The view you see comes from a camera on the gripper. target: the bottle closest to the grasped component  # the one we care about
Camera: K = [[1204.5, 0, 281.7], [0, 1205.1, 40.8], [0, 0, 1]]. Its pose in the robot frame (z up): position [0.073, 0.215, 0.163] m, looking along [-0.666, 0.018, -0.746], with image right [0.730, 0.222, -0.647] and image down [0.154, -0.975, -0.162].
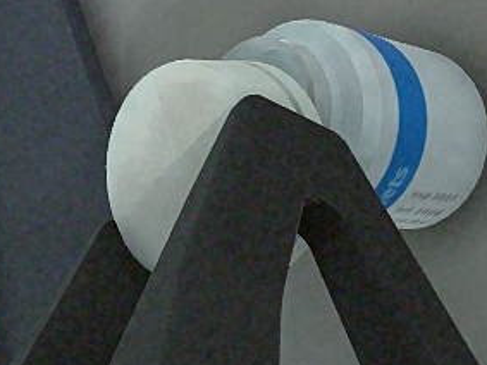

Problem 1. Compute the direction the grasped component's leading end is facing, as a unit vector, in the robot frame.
[-0.02, 0.10, -0.99]

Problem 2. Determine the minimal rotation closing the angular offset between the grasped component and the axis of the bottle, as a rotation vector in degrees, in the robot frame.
[-6, -1, 0]

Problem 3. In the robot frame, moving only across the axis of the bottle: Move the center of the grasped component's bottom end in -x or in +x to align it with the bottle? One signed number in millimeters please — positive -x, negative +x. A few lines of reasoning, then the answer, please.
Move down in the image ≈ -7.7 mm, along [0.10, -1.00, 0.00]
Move away from the camera ≈ 8.2 mm, along [-1.00, -0.10, 0.00]
x: -7.7 × 0.1 + 8.2 × -1.0 = -9.0 mm
So: +9.0

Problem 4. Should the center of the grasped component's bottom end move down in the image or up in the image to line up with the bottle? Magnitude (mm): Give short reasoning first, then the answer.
Leading end at (245, 169), bottle at (255, 111)
Gap along the axis ≈ 9.2 mm
Pushed straight on, it lands at (291, 174)
Its miss has a component of 57.1 px down in the image
Scale that way ≈ 7.42 px/mm
Offset = 57.1 / 7.42 = 7.7 mm
So: up, 7.7 mm

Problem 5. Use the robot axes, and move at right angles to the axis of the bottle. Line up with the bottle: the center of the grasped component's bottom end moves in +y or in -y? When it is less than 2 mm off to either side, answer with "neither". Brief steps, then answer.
Move down in the image ≈ -7.7 mm, along [0.10, -1.00, 0.00]
Move away from the camera ≈ 8.2 mm, along [-1.00, -0.10, 0.00]
y: -7.7 × -1.0 + 8.2 × -0.1 = 6.9 mm
So: +y

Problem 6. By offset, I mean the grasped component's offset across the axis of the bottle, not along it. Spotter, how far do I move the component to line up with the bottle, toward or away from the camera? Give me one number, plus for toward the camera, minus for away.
-8.2 mm

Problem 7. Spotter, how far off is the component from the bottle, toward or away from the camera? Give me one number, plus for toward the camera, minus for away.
+8.2 mm

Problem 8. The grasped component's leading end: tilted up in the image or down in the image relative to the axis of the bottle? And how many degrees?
up, 6°

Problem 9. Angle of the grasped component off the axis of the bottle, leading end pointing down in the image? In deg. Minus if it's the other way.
-6

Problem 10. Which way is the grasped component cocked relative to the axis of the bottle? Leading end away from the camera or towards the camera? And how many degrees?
0°

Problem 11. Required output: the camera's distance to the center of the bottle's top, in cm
16.6 cm

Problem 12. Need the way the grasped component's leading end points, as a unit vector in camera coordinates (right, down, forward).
[0.65, 0.06, 0.76]

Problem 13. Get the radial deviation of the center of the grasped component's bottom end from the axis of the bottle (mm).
11.3 mm
